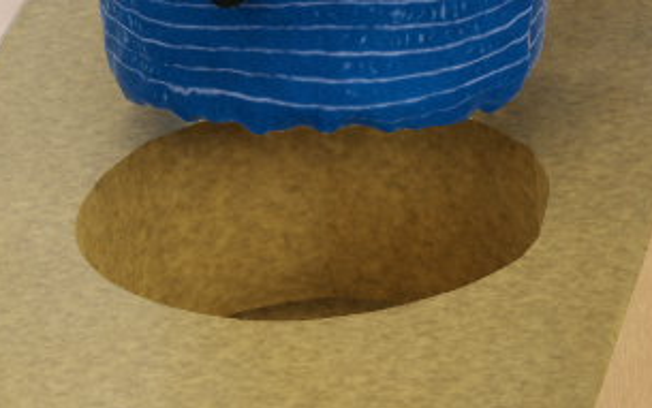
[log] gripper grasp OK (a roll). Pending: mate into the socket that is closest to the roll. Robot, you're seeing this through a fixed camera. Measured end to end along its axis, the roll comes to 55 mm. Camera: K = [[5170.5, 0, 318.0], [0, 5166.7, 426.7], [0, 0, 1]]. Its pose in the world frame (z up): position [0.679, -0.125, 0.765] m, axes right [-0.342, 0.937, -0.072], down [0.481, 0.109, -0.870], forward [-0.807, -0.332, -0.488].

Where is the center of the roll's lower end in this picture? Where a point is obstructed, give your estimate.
(331, 69)
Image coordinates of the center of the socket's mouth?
(316, 205)
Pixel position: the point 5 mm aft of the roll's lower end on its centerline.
(329, 26)
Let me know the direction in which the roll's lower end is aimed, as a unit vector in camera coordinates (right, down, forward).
[0.04, 0.91, 0.42]
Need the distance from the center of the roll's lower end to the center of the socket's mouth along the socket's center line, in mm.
6.0 mm
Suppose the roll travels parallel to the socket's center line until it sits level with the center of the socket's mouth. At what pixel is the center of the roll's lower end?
(335, 118)
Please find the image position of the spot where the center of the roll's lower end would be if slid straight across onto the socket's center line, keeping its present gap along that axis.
(312, 155)
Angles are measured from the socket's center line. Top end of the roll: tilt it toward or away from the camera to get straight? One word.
toward
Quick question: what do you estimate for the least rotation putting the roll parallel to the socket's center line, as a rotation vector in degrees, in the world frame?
[0, 5, 0]
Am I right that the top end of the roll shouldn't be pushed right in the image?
Yes
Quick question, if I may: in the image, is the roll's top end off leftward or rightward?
It is off 2° rightward.
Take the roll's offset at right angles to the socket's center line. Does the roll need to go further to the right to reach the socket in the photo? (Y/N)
N
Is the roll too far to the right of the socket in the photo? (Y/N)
Y
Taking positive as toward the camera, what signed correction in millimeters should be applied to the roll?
+20.9 mm
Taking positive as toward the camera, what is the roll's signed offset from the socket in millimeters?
-20.9 mm
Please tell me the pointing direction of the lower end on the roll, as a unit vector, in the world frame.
[0.08, 0.00, -1.00]
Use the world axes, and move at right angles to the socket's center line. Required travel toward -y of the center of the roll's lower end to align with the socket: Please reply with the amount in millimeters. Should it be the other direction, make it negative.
-5.2
